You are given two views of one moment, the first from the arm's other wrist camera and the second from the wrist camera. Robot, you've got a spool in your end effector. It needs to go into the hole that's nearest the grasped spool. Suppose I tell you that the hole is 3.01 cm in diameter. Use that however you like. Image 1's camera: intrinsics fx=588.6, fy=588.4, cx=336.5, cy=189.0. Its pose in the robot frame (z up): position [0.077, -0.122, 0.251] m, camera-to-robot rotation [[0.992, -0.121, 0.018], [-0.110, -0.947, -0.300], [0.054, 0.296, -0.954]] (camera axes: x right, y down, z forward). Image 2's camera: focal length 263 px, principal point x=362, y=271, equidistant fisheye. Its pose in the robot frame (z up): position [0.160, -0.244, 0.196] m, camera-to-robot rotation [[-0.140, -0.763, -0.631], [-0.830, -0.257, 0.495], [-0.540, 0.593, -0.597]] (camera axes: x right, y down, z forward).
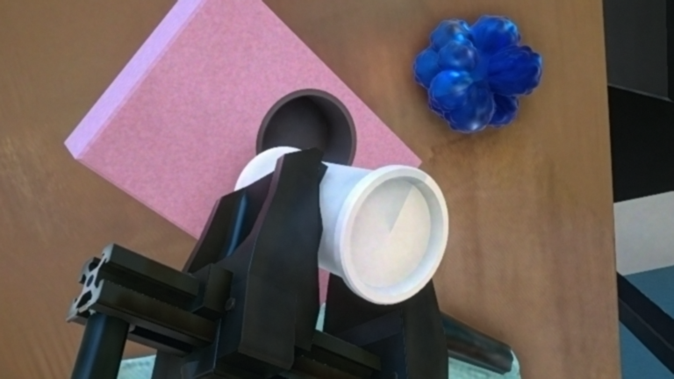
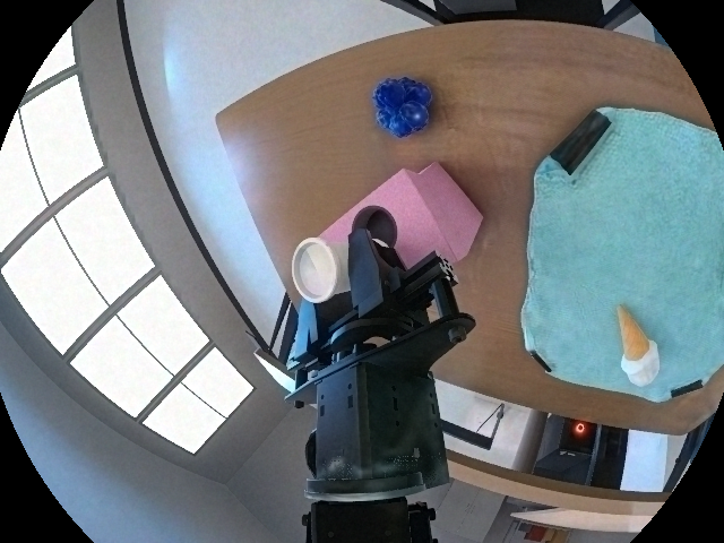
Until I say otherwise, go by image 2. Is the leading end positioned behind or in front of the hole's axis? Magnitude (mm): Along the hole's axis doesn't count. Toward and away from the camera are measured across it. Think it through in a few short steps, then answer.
Image 2: leading end at x=373, y=263, hole at x=373, y=231
Image 1: leading end at x=281, y=200, hole at x=308, y=145
Let g be the gap along the axis, d the offset away from image 2's camera, and s the offset downward in image 2
s ≈ 18.9 mm
In image 2 it looks 2.5 mm out along the axis: 0.51 g + 0.85 d - 0.1 s = 2.5
In image 1 it looks -2.5 mm out along the axis: 0.47 g - 0.69 d - 0.55 s = -2.5
Solving: g = 13.0 mm, d = -2.6 mm
=> in front, 2.6 mm
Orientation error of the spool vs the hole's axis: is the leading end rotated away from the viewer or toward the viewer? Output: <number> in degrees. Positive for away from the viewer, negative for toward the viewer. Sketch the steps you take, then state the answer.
Leading end at x=373, y=263
30 mm back along its center line: x=340, y=267
If it were straight, that would be at x=342, y=273
The difference has a component of 0.6 px away from the viewer
At about 1.56 px/mm, that's 0.6 / 1.56 = 0.4 mm
Its back end leans asin(0.4 / 30) = 1° that way, so its leading end points toward the viewer
=> -1
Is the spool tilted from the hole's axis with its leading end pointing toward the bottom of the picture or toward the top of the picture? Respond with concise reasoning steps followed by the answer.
Leading end at x=373, y=263
30 mm back along its center line: x=340, y=267
If it were straight, that would be at x=342, y=273
The difference has a component of 6.5 px toward the top of the picture
At about 2.01 px/mm, that's 6.5 / 2.01 = 3.2 mm
Its back end leans asin(3.2 / 30) = 6° that way, so its leading end points toward the bottom of the picture
=> down
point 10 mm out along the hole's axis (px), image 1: x=324, y=150
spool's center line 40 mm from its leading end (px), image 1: x=370, y=227
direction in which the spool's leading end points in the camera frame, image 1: [-0.57, -0.14, 0.81]
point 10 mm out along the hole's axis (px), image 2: x=365, y=232
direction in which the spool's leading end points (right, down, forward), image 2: [0.58, -0.08, 0.81]
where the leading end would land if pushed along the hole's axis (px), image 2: x=383, y=260
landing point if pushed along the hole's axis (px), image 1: x=263, y=190
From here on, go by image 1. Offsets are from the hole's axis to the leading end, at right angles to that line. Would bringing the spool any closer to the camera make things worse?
Yes
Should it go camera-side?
No.
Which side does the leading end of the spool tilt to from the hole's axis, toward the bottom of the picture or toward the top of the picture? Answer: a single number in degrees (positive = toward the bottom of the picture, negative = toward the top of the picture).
6
